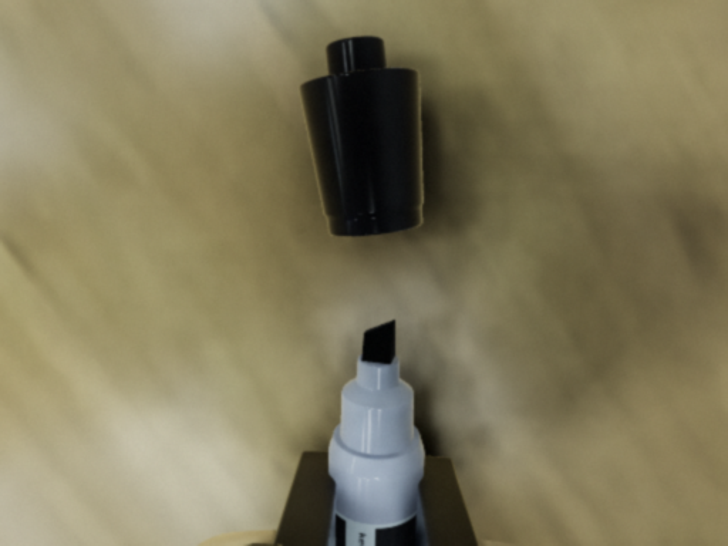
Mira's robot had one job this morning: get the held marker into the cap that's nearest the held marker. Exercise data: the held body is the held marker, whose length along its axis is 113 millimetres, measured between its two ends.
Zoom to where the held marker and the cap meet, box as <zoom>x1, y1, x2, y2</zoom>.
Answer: <zoom>200, 160, 550, 510</zoom>
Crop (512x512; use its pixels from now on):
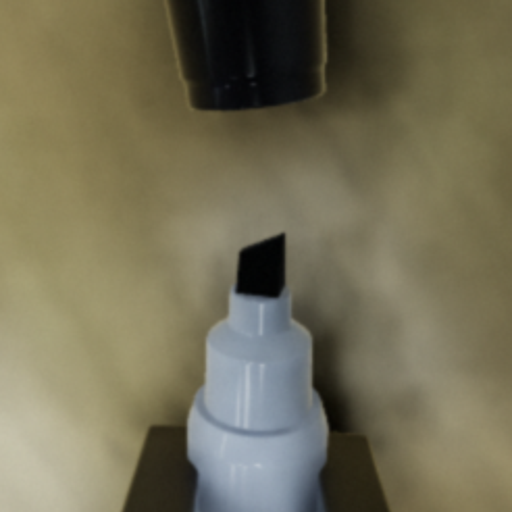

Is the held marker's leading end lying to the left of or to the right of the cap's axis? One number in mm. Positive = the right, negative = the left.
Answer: -0.2

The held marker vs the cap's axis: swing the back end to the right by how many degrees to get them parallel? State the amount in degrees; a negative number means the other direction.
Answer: 8

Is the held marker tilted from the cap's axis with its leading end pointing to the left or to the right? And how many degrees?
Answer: 8° right

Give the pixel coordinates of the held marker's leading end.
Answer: [270, 233]

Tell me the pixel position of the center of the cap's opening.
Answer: [256, 99]

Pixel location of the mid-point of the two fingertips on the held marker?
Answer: [255, 504]

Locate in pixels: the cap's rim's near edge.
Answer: [257, 107]

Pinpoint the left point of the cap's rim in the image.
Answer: [197, 106]

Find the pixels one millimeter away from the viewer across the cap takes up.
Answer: 1.2

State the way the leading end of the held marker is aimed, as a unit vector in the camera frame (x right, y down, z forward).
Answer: [0.02, -0.97, -0.25]

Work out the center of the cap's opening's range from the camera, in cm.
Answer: 8.9 cm

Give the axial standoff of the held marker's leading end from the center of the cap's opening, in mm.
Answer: 14.5

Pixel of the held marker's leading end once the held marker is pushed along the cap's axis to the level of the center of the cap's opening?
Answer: [255, 103]
